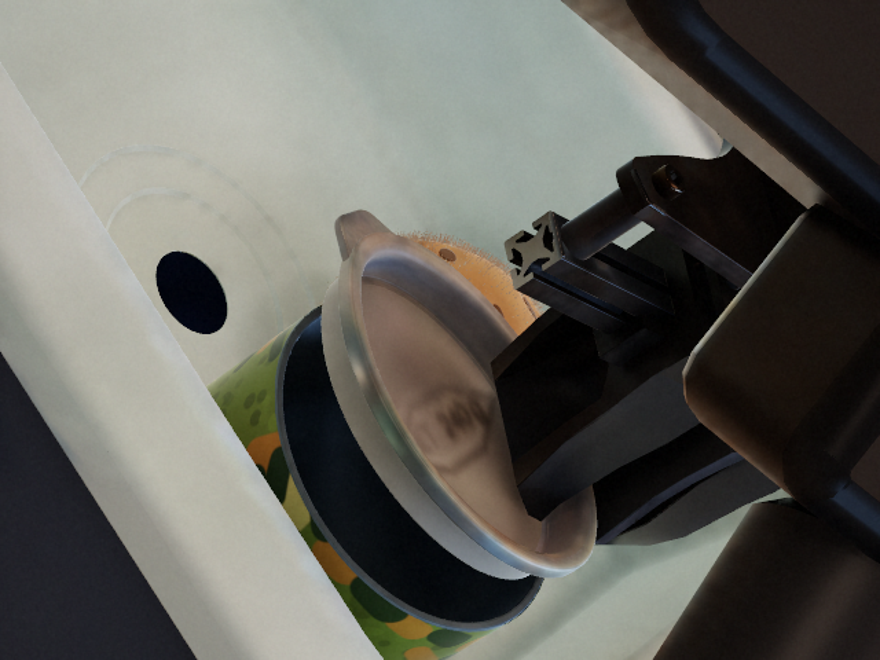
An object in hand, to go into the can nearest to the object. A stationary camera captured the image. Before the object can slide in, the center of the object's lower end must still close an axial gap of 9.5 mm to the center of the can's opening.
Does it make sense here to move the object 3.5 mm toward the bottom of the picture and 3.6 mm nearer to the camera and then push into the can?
Not yet. That move goes the wrong way. Tilt the object's tail end 13° nearer to the camera, pivoting on its leading end. Shift the object 3.5 mm toward the bottom of the picture and 3.6 mm further from the camera. Then slide it straight in.

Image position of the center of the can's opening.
(418, 461)

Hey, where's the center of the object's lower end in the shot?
(433, 426)

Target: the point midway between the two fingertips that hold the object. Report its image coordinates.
(543, 470)

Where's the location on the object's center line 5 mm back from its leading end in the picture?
(456, 411)

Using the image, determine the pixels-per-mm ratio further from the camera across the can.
3.6

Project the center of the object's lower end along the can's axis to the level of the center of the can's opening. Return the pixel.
(396, 450)

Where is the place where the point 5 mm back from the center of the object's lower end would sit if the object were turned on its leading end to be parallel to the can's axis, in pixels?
(453, 413)
